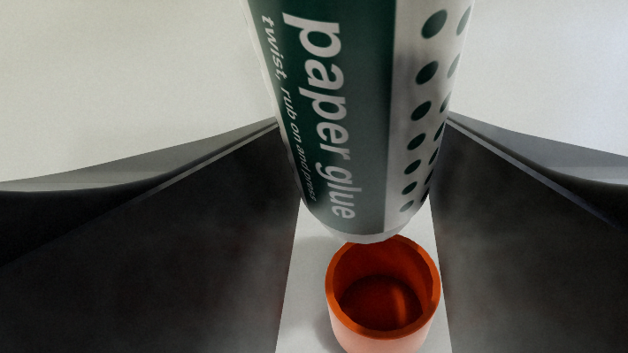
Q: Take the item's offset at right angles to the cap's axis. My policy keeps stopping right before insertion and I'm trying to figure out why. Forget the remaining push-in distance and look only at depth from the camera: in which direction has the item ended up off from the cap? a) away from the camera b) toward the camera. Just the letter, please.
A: a

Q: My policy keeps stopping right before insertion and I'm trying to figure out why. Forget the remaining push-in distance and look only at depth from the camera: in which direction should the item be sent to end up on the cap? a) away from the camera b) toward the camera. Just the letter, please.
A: b

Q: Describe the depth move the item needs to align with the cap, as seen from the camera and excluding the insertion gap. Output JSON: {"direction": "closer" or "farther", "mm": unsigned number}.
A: {"direction": "closer", "mm": 11.3}

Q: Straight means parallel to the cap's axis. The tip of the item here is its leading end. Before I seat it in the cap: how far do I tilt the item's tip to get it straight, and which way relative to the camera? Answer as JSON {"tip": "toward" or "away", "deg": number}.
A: {"tip": "toward", "deg": 7.6}

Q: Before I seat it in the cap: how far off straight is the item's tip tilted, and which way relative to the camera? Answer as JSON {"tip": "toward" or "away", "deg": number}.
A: {"tip": "away", "deg": 7.6}

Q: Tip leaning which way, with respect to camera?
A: Away from the camera.

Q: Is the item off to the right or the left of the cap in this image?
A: The left
